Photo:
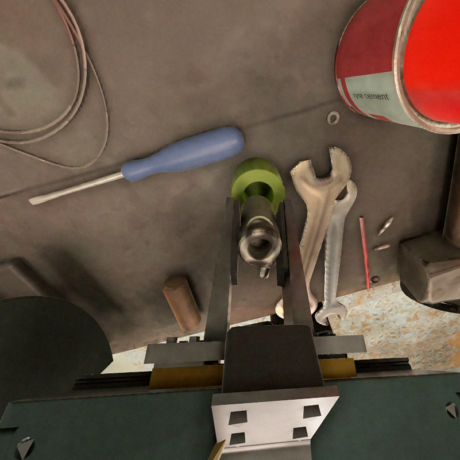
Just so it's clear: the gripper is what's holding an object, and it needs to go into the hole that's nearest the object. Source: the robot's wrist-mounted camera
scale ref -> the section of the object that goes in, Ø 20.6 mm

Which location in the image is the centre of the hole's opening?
(258, 196)

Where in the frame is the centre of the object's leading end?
(257, 209)

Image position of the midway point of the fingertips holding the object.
(258, 211)

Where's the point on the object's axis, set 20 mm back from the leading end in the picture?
(258, 224)

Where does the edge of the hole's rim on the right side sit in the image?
(273, 194)

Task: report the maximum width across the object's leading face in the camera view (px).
31

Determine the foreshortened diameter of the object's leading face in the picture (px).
28

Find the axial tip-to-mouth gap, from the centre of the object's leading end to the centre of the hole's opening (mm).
14.5

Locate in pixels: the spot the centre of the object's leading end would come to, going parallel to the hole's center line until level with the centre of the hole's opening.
(256, 200)

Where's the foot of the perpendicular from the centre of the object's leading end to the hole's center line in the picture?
(259, 205)

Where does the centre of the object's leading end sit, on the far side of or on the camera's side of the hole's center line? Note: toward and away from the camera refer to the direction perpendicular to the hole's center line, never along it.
far side

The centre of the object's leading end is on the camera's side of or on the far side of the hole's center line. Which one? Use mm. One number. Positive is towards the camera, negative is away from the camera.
-3.3

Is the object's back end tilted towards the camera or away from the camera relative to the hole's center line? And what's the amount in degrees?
1° towards
